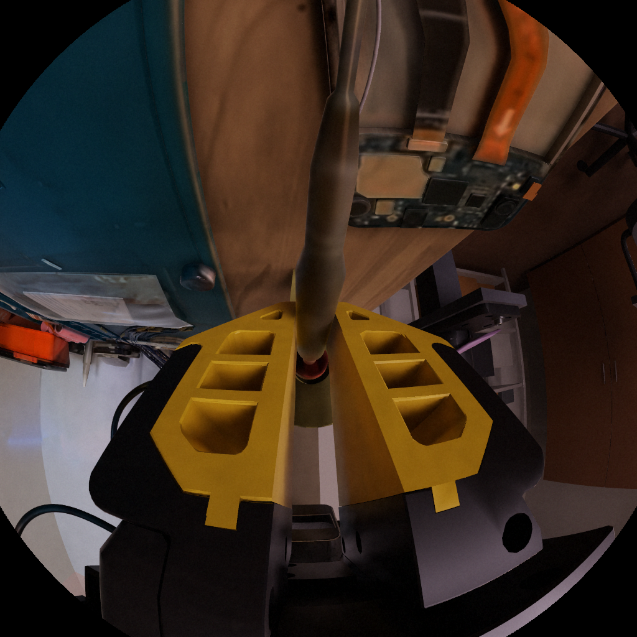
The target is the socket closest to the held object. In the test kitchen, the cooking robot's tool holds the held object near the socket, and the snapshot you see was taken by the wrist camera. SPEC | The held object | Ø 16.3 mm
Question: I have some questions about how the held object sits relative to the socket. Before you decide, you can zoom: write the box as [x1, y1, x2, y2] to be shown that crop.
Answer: [240, 300, 340, 400]
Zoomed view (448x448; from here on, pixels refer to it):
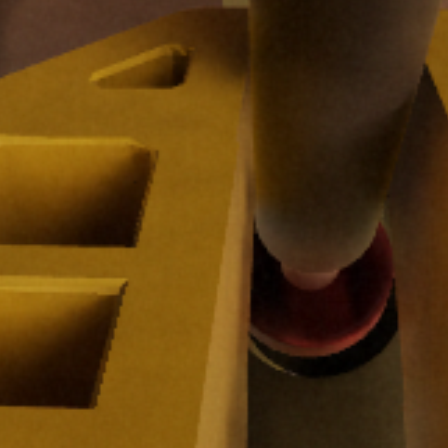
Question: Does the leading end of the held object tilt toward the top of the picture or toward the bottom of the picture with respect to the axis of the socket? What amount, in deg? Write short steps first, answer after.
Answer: Leading end at (308, 279)
50 mm back along its center line: (336, 60)
If it were straight, that would be at (253, 197)
The difference has a component of 140.8 px toward the top of the picture
At about 16.46 px/mm, that's 140.8 / 16.46 = 8.6 mm
Its back end leans asin(8.6 / 50) = 10° that way, so its leading end points toward the bottom of the picture
So: down, 10°
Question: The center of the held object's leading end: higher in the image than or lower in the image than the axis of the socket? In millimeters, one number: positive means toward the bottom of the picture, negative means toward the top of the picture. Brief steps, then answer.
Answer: Leading end at (308, 279), socket at (316, 284)
Gap along the axis ≈ 8.2 mm
Pushed straight in, it lands at (313, 287)
Its miss has a component of 2.8 px toward the bottom of the picture
Scale that way ≈ 9.16 px/mm
Offset = 2.8 / 9.16 = 0.3 mm
So: 0.3
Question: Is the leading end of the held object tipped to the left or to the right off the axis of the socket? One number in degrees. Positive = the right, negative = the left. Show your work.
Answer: Leading end at (308, 279)
50 mm back along its center line: (336, 60)
If it were straight, that would be at (253, 197)
The difference has a component of 79.5 px to the right
At about 16.85 px/mm, that's 79.5 / 16.85 = 4.7 mm
Its back end leans asin(4.7 / 50) = 5° that way, so its leading end points to the left
So: -5
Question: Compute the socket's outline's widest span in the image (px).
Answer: 187 px
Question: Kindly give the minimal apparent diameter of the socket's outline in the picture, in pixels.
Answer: 183 px
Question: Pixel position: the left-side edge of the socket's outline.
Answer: (223, 283)
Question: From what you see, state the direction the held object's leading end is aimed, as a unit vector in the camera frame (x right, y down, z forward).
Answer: [-0.07, 0.43, 0.90]
